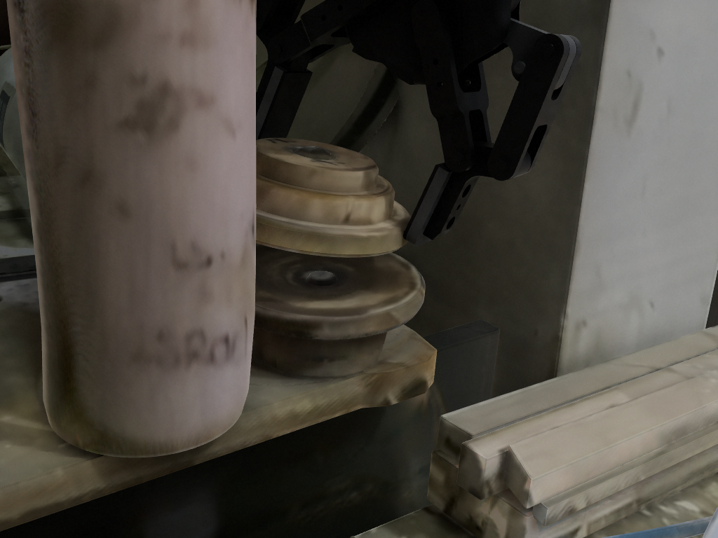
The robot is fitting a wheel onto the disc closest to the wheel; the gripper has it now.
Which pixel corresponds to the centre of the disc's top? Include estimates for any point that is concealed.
(322, 273)
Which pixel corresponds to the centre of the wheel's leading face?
(304, 221)
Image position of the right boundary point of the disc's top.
(424, 278)
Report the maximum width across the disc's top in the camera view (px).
206
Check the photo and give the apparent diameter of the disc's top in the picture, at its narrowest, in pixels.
78
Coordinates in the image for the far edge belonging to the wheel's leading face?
(306, 195)
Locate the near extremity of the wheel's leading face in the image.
(302, 254)
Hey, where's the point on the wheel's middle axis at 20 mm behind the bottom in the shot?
(311, 179)
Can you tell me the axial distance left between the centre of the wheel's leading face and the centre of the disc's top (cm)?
2.2
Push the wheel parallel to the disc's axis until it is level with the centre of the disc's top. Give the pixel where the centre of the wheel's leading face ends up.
(302, 266)
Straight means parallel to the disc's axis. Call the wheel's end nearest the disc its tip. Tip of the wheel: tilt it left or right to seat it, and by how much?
Right by 6°
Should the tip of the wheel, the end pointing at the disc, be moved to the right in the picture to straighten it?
Yes
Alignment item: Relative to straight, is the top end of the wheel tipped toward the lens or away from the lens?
The top end is tipped 3° away from the lens.
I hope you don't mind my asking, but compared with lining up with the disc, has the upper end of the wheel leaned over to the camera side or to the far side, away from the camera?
Far side
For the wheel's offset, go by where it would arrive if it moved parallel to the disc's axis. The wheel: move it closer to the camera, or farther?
Closer
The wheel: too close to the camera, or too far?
Too far
